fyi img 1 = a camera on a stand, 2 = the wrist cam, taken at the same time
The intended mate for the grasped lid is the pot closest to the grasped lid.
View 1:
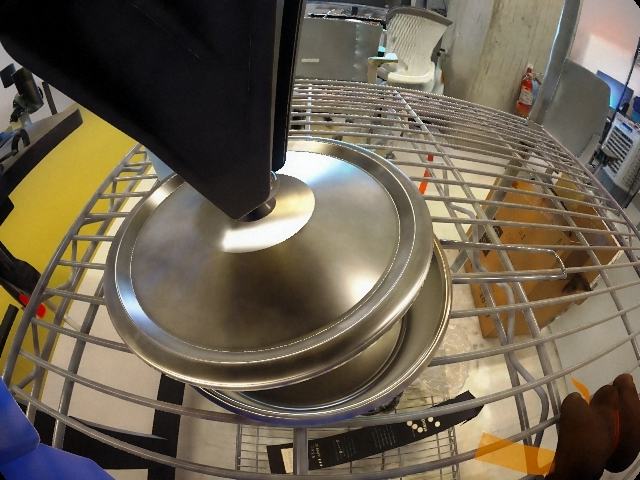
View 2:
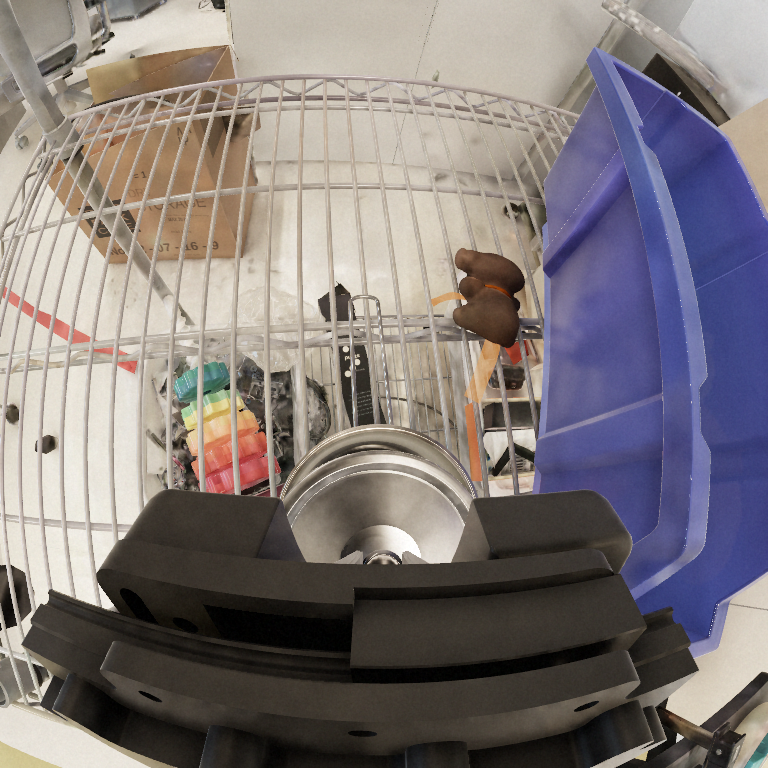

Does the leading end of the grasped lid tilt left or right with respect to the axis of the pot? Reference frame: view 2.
right
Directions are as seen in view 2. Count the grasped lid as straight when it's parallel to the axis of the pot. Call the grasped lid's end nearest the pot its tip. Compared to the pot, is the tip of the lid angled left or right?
Right.
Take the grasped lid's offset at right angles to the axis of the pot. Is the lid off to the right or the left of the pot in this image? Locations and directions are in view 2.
The left
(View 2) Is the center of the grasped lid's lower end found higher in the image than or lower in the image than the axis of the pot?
lower
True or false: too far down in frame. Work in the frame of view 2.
True
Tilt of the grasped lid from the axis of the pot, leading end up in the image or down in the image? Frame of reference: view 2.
up
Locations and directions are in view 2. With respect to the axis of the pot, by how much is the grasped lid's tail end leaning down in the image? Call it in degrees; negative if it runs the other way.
6
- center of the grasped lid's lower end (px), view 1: (255, 218)
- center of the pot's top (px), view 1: (299, 252)
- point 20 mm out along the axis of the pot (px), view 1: (298, 202)
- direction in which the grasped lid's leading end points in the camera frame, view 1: [0.06, 0.70, 0.71]
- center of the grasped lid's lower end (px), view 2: (379, 561)
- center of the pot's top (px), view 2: (382, 529)
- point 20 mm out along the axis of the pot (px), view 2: (389, 535)
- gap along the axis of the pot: 9.9 mm
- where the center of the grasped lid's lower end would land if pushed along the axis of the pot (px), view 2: (376, 556)
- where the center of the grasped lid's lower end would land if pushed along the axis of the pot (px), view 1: (259, 240)
